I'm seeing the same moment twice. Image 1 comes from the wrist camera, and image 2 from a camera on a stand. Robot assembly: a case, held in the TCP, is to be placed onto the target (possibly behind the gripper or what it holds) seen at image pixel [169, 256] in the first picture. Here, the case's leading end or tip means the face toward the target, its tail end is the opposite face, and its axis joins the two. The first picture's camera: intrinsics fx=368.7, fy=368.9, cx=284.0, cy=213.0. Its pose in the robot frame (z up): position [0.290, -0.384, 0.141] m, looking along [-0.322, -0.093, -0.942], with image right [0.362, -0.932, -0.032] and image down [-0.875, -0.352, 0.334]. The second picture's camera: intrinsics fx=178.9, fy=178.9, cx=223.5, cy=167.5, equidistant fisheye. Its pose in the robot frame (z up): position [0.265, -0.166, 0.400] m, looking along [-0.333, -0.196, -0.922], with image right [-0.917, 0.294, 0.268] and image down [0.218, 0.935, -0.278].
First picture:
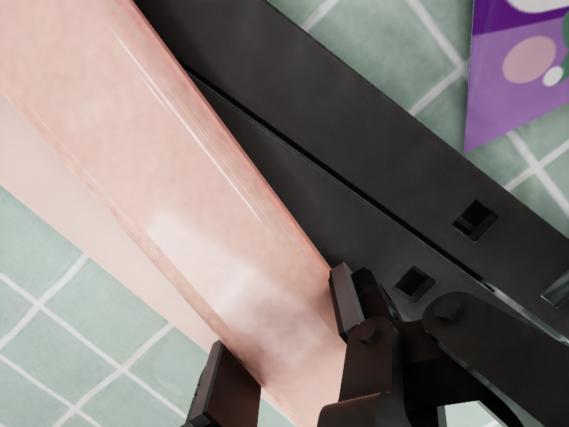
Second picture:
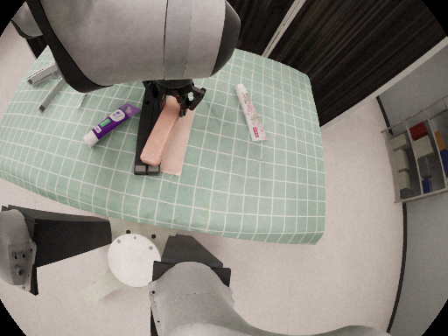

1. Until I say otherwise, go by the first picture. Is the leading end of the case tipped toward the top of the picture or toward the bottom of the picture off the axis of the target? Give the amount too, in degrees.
2° down
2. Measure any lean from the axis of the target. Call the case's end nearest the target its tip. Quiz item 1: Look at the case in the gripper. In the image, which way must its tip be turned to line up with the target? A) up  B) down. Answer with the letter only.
A
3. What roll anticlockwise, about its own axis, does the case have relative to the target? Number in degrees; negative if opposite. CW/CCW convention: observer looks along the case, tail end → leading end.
-9
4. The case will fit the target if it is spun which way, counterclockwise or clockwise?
counterclockwise
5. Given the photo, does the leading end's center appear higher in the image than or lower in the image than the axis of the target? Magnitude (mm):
22.0 mm higher
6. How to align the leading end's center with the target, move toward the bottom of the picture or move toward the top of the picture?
down
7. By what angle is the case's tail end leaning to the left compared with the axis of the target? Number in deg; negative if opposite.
0
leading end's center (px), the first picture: (219, 222)
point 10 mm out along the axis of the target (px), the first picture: (160, 267)
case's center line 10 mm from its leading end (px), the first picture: (213, 232)
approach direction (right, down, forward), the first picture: [0.03, -0.33, 0.94]
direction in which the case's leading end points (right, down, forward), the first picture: [0.02, -0.31, 0.95]
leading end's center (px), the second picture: (165, 126)
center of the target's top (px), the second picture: (178, 133)
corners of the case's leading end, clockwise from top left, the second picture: (172, 94), (188, 99), (157, 167), (139, 160)
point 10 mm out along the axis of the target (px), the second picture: (178, 131)
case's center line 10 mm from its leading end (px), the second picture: (165, 124)
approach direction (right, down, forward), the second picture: [-0.27, 0.28, 0.92]
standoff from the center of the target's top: 17.2 mm
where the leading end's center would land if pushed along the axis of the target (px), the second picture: (165, 130)
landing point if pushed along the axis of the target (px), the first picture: (228, 206)
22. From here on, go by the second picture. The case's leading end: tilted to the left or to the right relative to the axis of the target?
right
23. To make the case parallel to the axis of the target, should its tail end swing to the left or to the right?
right
